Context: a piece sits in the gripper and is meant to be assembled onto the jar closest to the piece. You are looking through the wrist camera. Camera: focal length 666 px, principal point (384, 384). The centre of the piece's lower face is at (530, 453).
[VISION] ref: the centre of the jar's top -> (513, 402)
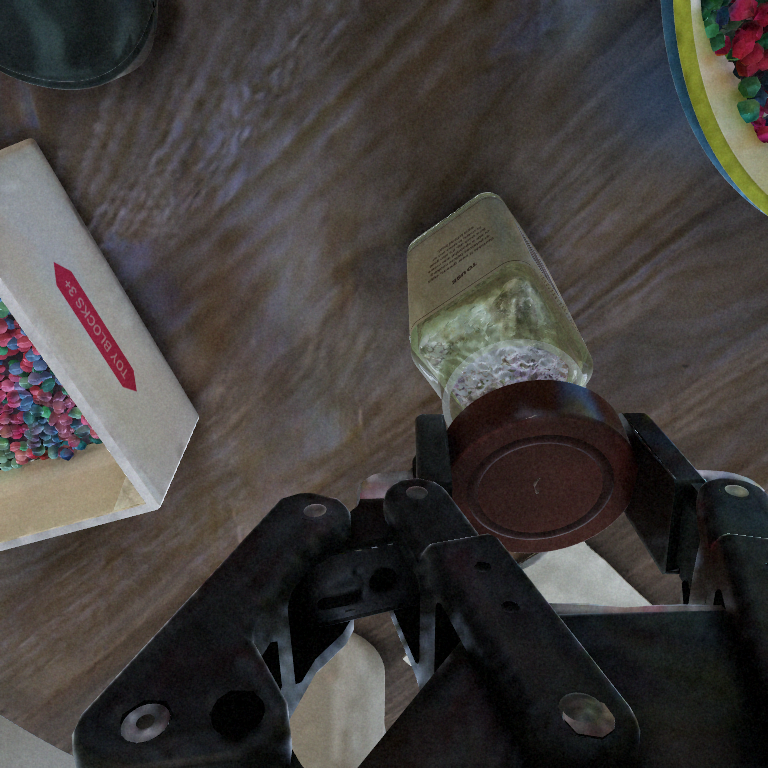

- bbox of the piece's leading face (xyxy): [440, 379, 624, 516]
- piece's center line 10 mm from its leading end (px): (537, 483)
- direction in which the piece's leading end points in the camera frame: [0.01, -0.60, 0.80]
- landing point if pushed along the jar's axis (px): (517, 407)
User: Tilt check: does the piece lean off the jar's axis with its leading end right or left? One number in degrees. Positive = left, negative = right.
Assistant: -1
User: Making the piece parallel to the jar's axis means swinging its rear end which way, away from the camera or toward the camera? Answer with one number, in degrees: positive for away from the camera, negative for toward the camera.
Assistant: -4
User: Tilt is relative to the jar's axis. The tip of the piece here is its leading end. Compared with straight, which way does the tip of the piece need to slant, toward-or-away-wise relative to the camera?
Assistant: Away from the camera
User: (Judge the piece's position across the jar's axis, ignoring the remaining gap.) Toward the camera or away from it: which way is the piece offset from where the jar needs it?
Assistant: Away
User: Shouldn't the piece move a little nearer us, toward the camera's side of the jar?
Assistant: Yes
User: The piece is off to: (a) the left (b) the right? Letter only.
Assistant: b
